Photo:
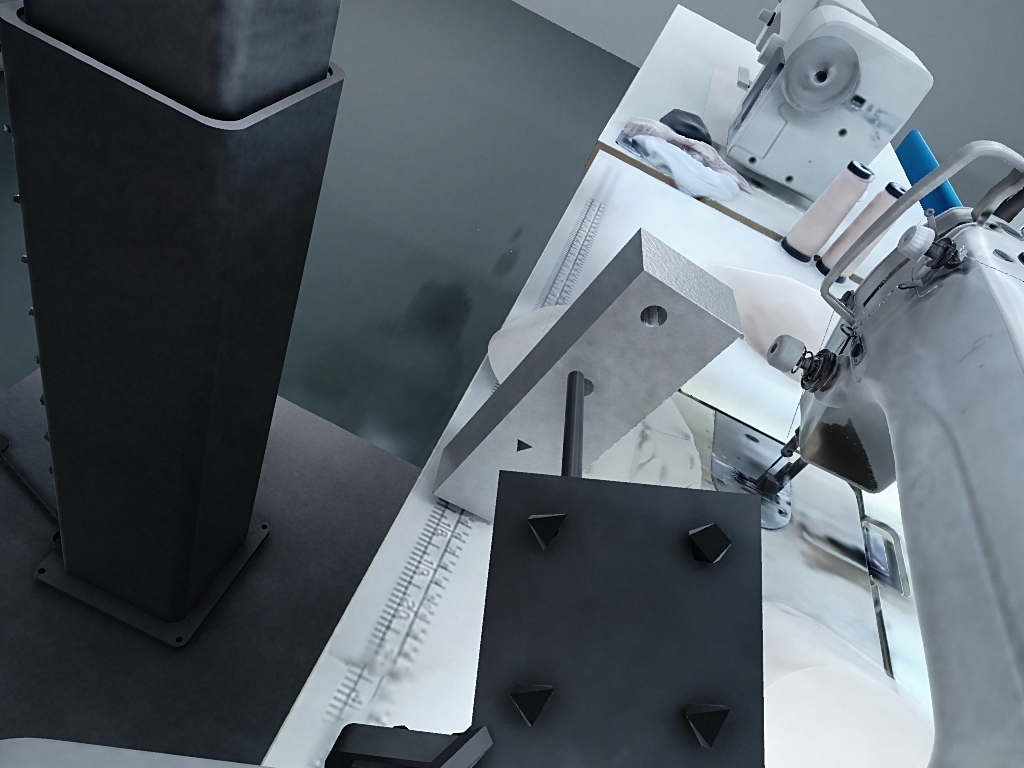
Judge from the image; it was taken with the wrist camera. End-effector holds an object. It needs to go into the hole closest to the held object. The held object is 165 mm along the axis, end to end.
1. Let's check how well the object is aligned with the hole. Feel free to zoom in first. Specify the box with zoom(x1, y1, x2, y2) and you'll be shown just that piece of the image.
zoom(480, 270, 630, 420)
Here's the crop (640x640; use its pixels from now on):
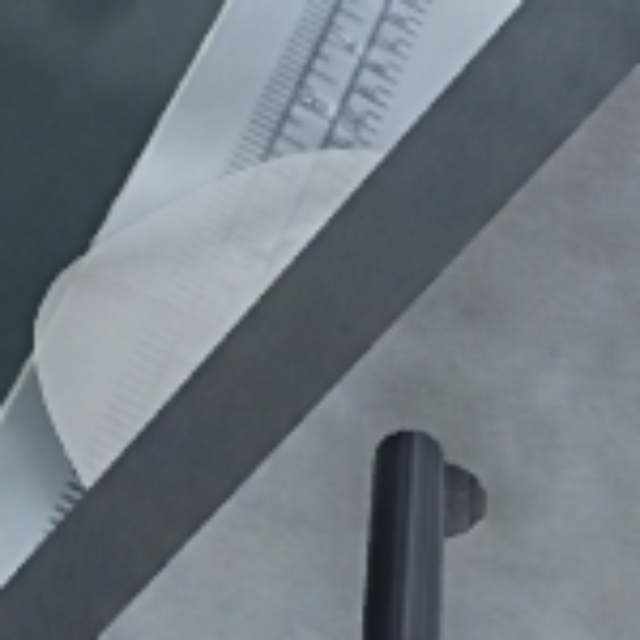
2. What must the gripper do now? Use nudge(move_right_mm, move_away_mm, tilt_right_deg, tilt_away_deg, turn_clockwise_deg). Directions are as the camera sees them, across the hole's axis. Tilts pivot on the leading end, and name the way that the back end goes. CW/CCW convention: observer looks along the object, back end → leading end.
nudge(2.7, 14.3, -1, 11, 0)
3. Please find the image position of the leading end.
(408, 460)
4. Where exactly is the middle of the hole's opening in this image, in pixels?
(434, 500)
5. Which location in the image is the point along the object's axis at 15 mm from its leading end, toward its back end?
(405, 540)
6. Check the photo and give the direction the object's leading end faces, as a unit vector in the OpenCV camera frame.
[0.10, -0.50, 0.86]
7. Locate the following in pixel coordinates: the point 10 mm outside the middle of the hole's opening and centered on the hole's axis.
(431, 566)
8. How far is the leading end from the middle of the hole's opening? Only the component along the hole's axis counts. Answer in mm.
10.5 mm
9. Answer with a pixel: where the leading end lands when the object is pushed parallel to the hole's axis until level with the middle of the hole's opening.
(412, 392)
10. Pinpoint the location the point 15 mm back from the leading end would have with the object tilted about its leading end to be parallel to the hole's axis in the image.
(402, 565)
